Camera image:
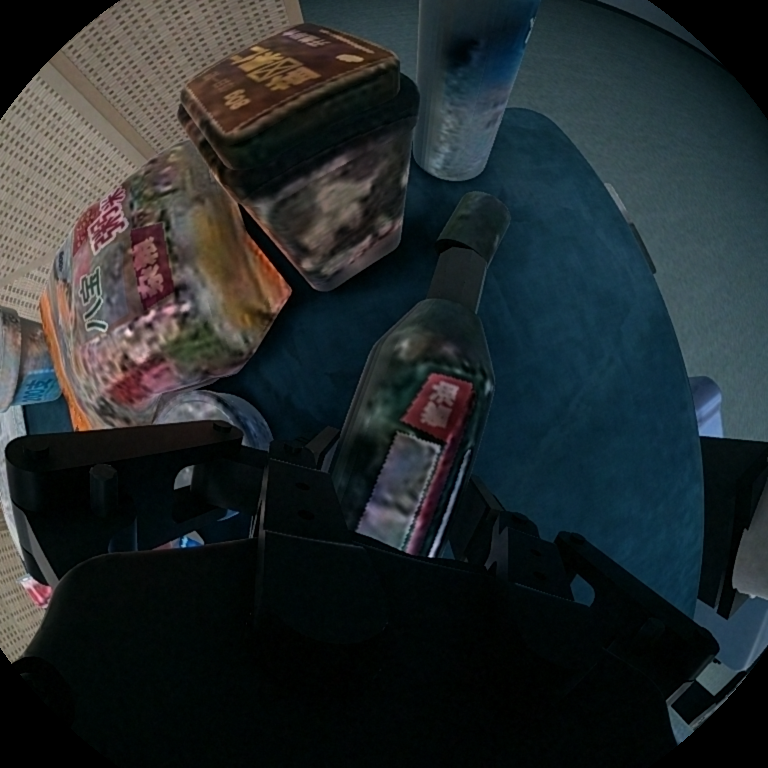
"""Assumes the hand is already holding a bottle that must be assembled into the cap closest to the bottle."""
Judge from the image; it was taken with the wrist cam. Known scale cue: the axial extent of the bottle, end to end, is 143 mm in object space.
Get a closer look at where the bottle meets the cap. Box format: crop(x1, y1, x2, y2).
crop(360, 160, 630, 430)
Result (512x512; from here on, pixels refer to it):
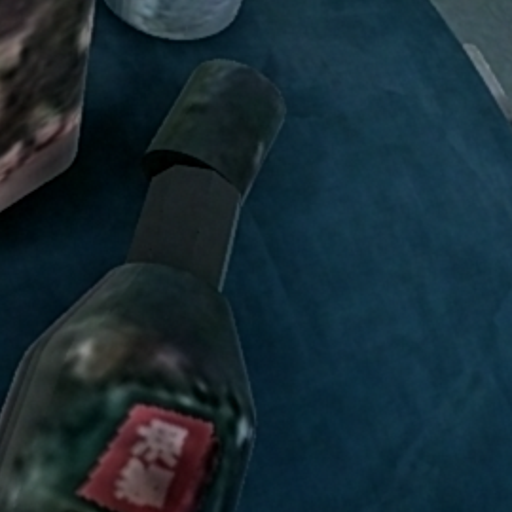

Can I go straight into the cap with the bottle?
No. Tilt the bottle's rear end 10° left and 10° away from the camera, pivoting on its leading end. Move the bottle 2.5 mm left and 7.0 mm away from the camera. Then slide it straight in.
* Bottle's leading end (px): (196, 195)
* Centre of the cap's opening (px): (190, 185)
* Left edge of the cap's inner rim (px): (147, 162)
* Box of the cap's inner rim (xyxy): [147, 154, 234, 214]
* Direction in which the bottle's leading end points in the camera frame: [0.32, -0.92, 0.21]
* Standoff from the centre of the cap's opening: 5.3 mm
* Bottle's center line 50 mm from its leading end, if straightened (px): (97, 378)
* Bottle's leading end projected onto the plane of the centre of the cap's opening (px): (205, 178)
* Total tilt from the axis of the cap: 14°
